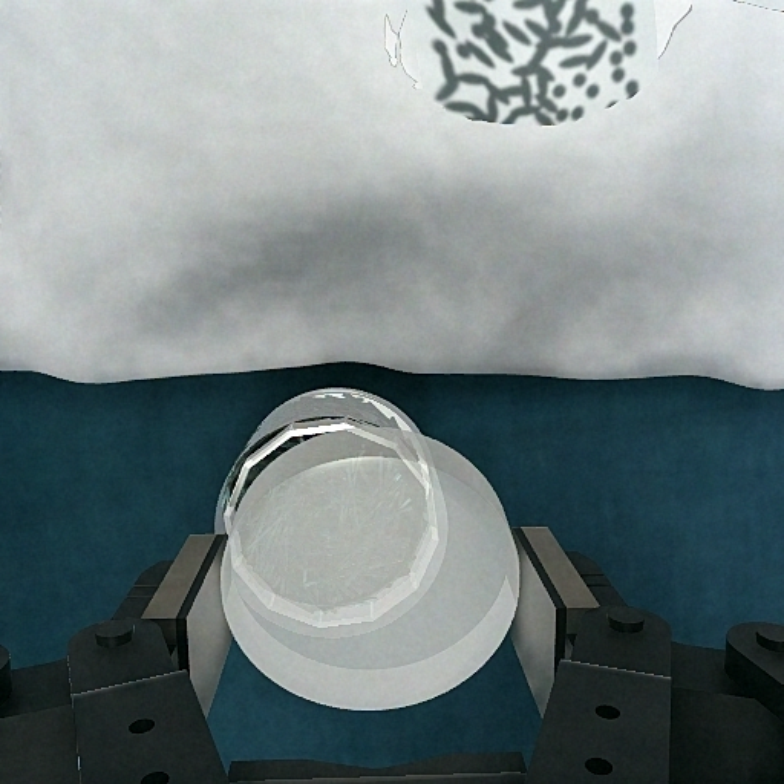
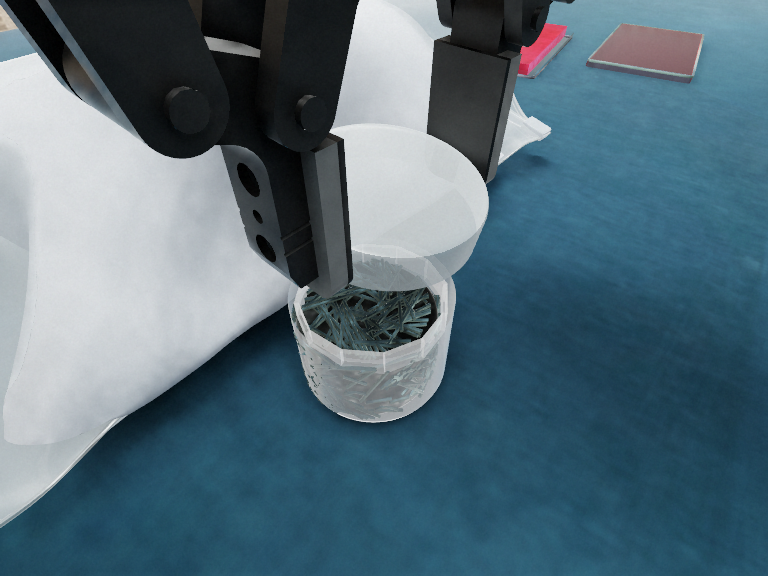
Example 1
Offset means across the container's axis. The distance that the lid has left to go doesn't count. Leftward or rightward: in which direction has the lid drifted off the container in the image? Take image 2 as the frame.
Rightward
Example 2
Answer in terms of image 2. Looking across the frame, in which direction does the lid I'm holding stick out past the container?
To the right.
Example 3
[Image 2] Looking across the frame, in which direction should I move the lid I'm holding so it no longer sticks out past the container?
To the left.
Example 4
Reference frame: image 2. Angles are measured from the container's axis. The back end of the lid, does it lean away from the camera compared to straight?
No
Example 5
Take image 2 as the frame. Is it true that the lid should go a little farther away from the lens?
No
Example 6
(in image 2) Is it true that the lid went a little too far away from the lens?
Yes
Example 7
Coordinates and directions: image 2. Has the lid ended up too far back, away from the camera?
Yes
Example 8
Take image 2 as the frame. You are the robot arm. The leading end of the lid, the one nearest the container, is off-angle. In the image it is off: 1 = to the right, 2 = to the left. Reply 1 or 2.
2
